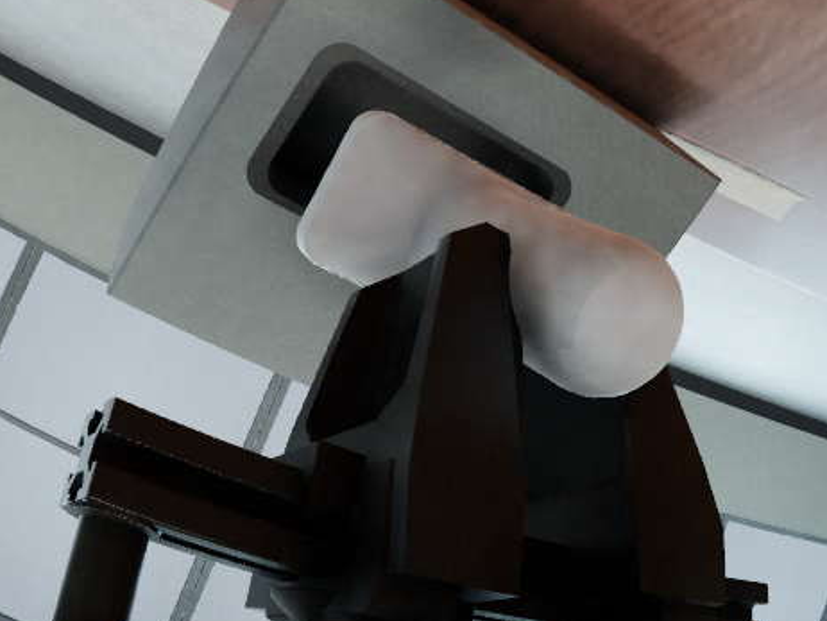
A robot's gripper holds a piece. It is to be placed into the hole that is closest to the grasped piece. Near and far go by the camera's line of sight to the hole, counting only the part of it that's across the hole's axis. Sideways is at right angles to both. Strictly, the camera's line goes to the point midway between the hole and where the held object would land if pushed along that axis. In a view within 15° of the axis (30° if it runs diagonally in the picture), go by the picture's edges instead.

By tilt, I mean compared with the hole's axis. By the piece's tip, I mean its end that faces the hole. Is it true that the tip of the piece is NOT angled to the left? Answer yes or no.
no

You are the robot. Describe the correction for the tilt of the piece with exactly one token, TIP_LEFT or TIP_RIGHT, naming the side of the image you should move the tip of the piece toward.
TIP_RIGHT

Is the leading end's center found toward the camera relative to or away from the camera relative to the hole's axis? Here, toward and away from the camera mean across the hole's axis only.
away

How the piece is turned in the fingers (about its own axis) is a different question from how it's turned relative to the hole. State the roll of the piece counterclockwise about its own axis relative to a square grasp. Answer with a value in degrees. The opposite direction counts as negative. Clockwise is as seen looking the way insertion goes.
0

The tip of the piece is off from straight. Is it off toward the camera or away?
away

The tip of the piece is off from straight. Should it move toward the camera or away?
toward

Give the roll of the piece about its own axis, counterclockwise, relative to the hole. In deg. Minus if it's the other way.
0

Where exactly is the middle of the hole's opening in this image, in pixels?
(416, 183)

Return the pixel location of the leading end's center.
(446, 236)

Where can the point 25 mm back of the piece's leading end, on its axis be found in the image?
(519, 273)

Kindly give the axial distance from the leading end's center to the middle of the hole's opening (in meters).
0.0191

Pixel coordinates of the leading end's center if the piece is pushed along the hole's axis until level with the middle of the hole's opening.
(423, 189)
